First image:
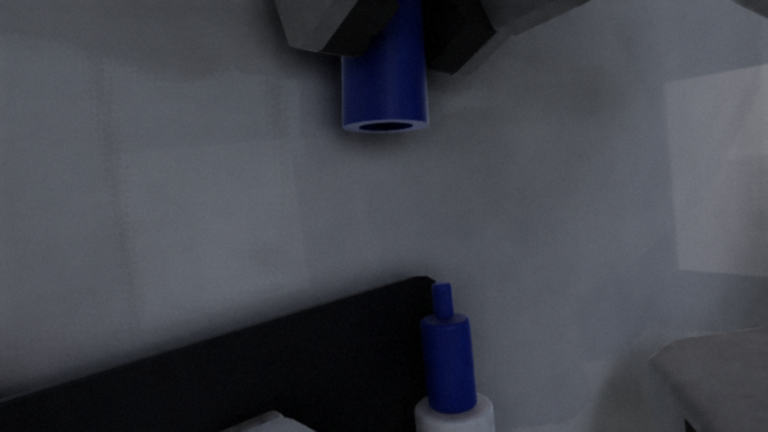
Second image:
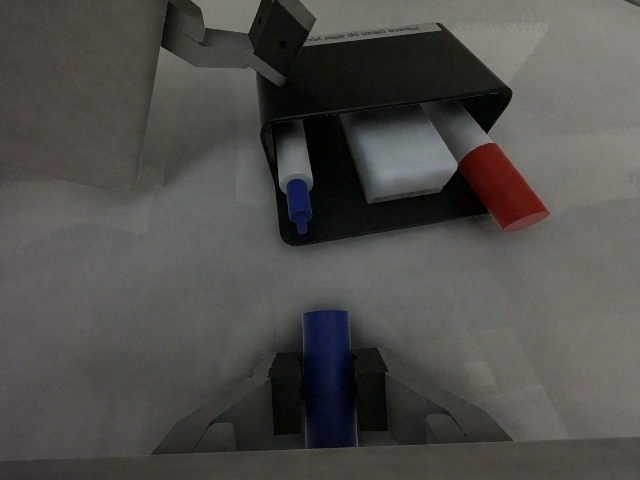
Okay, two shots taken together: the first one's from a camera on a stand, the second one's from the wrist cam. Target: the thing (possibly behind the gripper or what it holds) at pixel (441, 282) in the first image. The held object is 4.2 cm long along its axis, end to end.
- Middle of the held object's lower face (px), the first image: (385, 126)
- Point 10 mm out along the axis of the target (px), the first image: (435, 238)
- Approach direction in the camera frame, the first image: [0.13, 0.99, 0.10]
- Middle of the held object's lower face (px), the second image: (325, 313)
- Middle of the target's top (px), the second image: (302, 232)
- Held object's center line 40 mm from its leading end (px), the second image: (331, 441)
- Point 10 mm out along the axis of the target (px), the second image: (305, 252)
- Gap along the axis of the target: 0.035 m
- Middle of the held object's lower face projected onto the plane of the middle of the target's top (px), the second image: (312, 238)
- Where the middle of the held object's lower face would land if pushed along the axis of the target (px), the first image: (405, 283)
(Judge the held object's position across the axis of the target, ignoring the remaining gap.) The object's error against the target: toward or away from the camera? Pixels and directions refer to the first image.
Away
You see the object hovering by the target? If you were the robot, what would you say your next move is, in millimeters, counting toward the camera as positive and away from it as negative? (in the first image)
+3 mm
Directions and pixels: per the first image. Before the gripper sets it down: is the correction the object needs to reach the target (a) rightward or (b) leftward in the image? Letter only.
a
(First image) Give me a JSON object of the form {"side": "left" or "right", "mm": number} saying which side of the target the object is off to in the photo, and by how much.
{"side": "left", "mm": 8}
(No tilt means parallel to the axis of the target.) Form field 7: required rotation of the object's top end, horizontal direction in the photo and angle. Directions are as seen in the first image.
Left, 5°
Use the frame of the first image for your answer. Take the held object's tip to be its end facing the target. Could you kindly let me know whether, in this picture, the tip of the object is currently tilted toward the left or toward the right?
The tip is tilted toward the left.
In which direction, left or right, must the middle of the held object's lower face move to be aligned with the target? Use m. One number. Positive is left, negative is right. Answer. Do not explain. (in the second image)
+0.004
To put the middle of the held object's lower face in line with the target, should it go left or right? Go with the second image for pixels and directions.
Left
